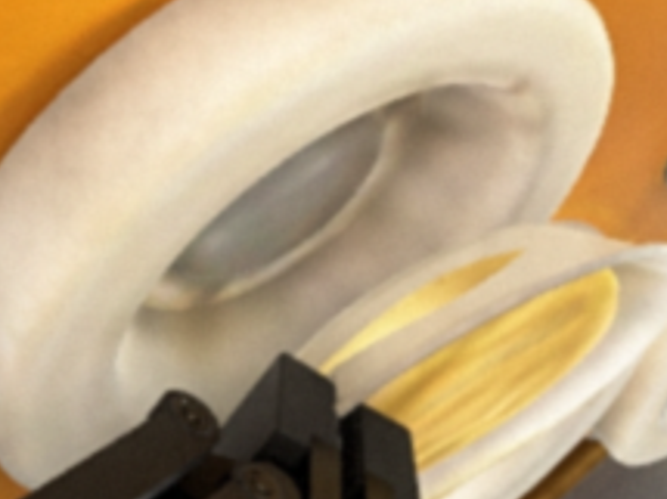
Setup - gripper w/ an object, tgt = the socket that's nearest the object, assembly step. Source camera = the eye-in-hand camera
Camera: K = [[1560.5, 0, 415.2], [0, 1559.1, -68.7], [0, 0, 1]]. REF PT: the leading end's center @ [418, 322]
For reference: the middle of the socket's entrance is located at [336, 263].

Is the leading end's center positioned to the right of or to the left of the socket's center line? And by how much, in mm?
Right, 4 mm
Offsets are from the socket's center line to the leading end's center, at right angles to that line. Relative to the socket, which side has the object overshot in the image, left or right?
Right
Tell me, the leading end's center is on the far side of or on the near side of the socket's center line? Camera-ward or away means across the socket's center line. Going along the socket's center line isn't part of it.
Far side
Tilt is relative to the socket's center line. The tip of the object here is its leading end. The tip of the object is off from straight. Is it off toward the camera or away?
toward
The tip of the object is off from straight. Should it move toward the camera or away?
away
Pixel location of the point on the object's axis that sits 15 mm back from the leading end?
[472, 415]
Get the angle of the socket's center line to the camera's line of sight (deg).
67 degrees
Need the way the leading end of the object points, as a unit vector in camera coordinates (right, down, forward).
[-0.49, -0.73, 0.48]
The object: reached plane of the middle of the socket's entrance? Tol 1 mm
No
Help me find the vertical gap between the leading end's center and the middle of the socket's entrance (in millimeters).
13 mm
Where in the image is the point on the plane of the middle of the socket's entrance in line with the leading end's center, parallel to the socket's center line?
[369, 256]
